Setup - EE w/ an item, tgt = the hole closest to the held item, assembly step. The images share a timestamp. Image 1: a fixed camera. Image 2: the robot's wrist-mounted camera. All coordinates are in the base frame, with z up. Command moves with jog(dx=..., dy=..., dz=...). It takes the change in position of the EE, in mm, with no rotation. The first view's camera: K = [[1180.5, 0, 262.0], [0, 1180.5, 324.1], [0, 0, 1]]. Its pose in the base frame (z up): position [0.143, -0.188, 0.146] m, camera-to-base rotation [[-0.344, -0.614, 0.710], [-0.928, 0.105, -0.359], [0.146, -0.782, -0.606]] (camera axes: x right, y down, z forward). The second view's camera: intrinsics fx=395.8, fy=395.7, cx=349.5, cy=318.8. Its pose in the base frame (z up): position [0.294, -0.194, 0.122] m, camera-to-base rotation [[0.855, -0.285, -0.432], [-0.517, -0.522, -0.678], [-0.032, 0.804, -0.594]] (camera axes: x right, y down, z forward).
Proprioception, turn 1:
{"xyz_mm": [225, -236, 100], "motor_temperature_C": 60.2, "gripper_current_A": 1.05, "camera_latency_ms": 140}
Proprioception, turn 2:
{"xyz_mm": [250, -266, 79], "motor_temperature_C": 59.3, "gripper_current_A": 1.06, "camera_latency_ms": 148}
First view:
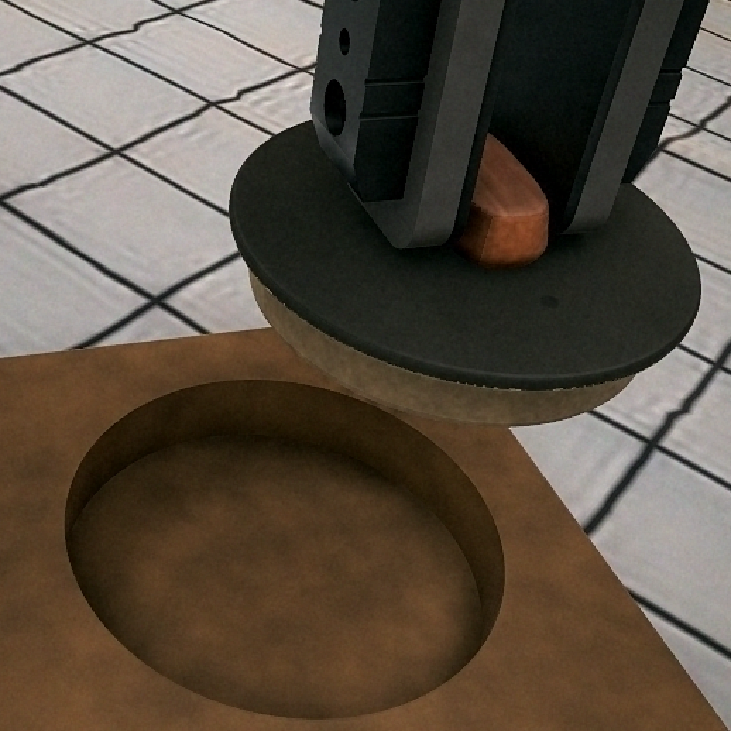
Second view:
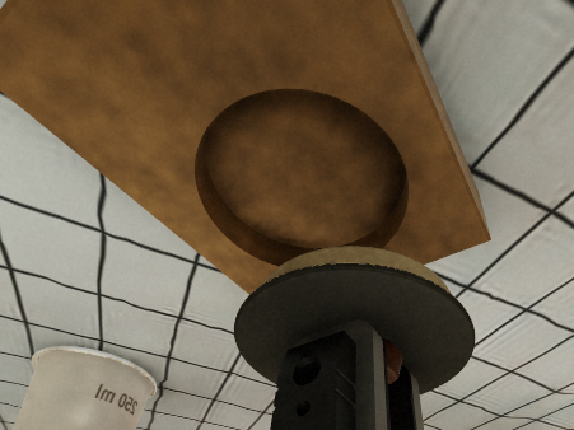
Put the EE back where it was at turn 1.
jog(dx=-25, dy=30, dz=21)
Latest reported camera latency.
148 ms
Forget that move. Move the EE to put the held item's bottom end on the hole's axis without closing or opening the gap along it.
jog(dx=-7, dy=20, dz=0)
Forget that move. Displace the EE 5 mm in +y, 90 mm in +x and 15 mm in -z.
jog(dx=90, dy=5, dz=-15)
